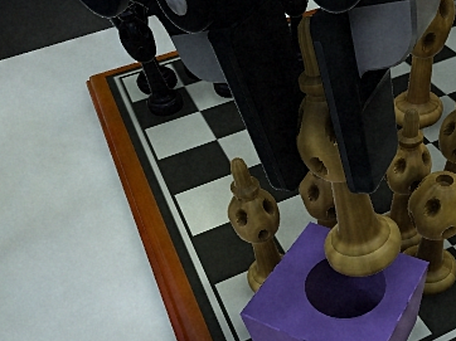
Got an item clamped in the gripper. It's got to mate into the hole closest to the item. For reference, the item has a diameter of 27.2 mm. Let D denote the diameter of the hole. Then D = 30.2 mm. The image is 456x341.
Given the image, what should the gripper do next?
Swing the item's tail end 10° right and 4° closer to the camera, pivoting on its leading end. Shift the item 7.2 mm left and 7.6 mm closer to the camera. Then slide it straight in.

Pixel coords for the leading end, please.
(363,250)

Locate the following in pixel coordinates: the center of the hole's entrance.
(345,284)

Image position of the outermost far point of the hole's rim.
(344,253)

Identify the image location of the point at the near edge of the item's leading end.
(364,278)

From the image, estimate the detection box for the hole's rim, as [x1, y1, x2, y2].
[304, 254, 385, 318]

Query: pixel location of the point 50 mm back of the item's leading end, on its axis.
(328,106)

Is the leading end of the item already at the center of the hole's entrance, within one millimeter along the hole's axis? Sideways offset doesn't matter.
No

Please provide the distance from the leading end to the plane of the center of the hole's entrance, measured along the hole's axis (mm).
9.7 mm

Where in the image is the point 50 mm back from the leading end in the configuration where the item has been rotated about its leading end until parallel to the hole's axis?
(364,107)

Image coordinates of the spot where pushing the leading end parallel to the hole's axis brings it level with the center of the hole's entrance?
(363,268)
